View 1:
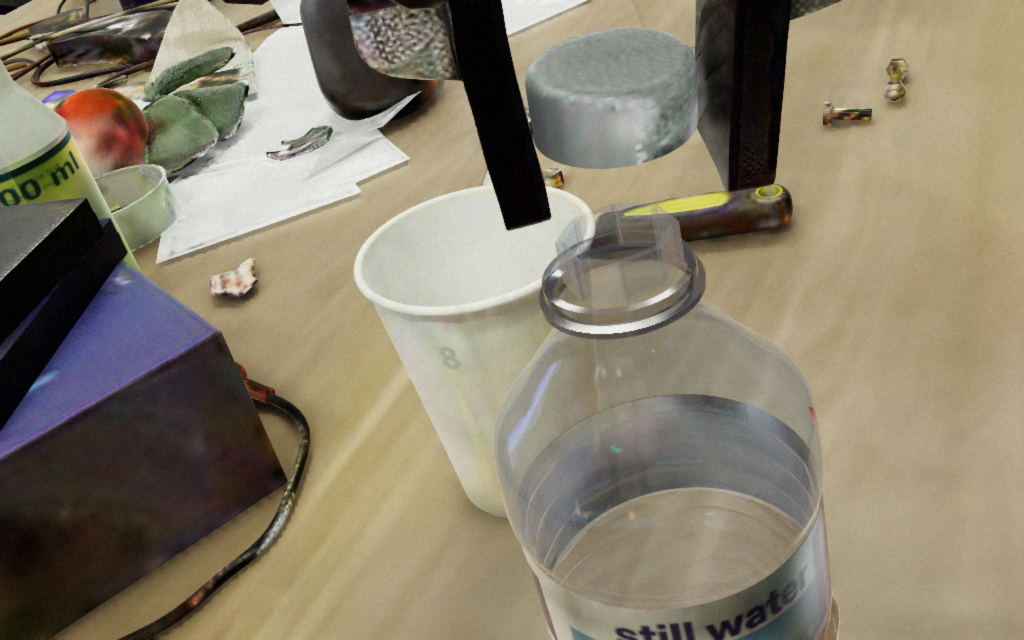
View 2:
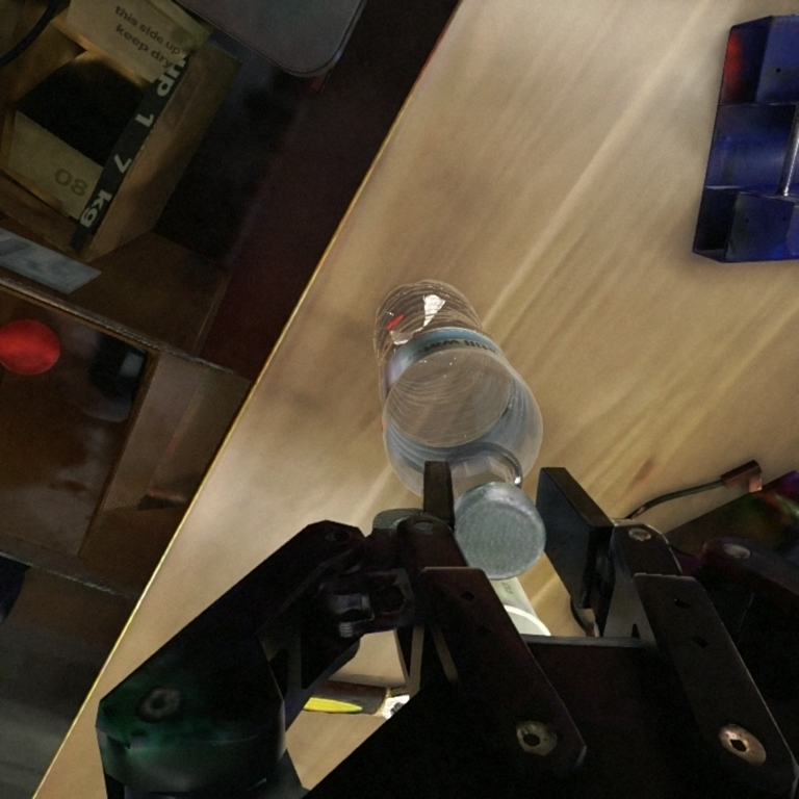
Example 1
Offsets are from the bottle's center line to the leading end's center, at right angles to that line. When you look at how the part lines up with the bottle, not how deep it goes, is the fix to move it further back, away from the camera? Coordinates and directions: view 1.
Yes

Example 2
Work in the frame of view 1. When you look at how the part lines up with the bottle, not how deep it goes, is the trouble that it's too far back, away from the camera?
No

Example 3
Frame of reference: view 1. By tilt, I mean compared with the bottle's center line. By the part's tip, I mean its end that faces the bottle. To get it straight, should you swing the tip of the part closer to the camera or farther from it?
closer

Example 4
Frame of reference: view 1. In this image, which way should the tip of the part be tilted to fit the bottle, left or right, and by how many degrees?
Right, 3 degrees

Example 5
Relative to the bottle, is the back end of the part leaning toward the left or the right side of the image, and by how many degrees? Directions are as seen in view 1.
Toward the right side, 3 degrees

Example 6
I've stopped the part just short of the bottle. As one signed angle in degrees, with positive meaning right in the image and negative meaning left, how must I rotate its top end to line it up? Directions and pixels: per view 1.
-3°

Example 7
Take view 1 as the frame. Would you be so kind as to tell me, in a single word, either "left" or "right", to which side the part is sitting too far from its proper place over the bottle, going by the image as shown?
right

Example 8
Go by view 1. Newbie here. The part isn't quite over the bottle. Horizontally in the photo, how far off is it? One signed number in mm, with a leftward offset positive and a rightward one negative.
-3 mm

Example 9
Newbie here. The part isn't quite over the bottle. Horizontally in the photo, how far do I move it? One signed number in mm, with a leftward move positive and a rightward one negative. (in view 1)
+3 mm
